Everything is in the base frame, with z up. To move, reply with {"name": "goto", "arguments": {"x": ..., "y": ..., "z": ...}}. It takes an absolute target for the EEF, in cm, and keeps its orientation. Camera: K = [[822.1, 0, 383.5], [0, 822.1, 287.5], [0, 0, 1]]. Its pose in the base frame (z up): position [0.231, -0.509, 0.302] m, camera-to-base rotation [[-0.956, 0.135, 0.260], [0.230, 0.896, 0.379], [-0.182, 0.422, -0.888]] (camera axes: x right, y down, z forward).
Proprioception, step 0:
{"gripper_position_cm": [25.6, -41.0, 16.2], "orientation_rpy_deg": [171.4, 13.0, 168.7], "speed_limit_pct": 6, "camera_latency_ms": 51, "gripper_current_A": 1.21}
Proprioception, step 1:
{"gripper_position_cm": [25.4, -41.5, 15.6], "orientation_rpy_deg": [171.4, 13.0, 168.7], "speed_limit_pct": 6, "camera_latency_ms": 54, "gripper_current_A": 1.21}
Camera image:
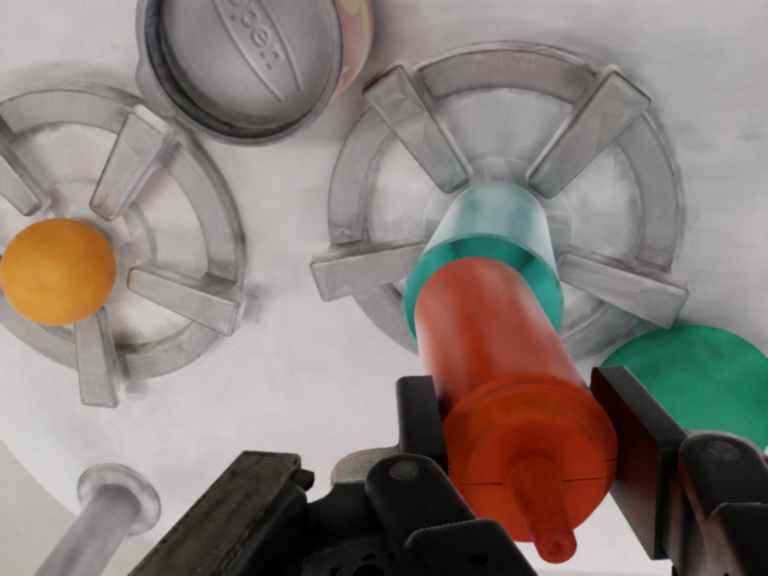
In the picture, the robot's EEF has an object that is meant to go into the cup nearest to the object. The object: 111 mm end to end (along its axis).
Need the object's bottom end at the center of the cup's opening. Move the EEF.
{"name": "goto", "arguments": {"x": 25.3, "y": -41.1, "z": 14.6}}
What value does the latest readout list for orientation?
[171.4, 13.0, 168.7]
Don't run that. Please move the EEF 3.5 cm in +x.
{"name": "goto", "arguments": {"x": 28.9, "y": -41.5, "z": 15.6}}
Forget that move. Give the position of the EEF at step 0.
[25.6, -41.0, 16.2]
